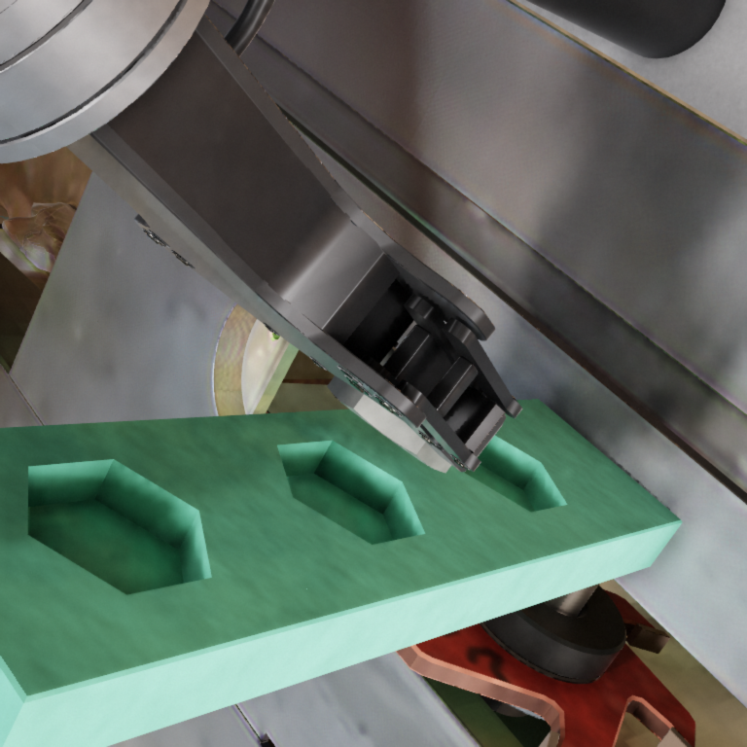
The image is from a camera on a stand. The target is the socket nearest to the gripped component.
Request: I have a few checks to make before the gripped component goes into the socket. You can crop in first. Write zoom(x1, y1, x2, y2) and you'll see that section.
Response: zoom(230, 340, 490, 600)
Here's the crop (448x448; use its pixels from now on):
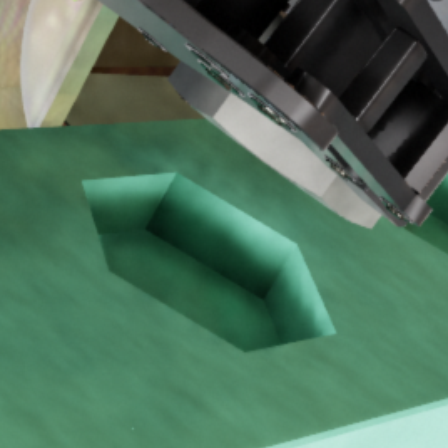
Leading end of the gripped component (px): [265, 158]
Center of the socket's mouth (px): [208, 256]
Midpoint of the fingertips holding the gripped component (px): [329, 105]
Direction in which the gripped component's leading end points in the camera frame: [-0.59, 0.81, 0.00]
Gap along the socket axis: 12.2 mm
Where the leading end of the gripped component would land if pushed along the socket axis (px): [229, 221]

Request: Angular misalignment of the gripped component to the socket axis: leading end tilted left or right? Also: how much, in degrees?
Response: Left, 6°

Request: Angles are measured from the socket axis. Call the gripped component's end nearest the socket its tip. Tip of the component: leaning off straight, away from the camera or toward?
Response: Toward

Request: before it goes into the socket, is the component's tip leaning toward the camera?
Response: yes

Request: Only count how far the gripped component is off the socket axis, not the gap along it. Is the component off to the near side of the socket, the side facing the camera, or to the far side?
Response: far

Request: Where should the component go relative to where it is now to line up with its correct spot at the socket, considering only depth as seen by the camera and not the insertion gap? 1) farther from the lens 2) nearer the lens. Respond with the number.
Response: 2
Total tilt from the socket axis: 23°
